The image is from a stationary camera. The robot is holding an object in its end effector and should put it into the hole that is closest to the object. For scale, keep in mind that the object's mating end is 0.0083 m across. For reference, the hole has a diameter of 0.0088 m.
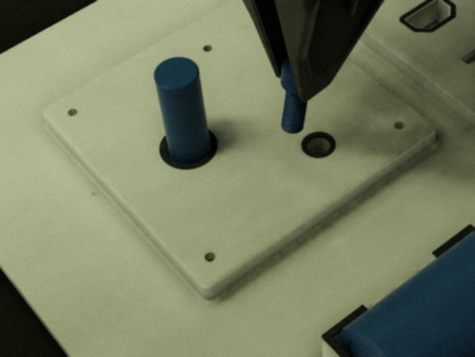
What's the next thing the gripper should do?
Swing the object's rear end 8.0° left and 6.6° to the near side, pivoting on its bottom. Shift the object 9 mm right and 3 mm to the far side. Then slide it straight in.
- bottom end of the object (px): (292, 126)
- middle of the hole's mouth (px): (318, 144)
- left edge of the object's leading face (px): (280, 125)
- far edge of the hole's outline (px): (318, 135)
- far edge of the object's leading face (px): (291, 118)
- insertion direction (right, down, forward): [0.08, 0.62, 0.78]
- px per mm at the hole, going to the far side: 2.0
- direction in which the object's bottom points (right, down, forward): [-0.06, 0.70, 0.71]
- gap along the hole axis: 14 mm
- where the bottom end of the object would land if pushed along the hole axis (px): (293, 150)
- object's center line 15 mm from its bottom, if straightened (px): (290, 98)
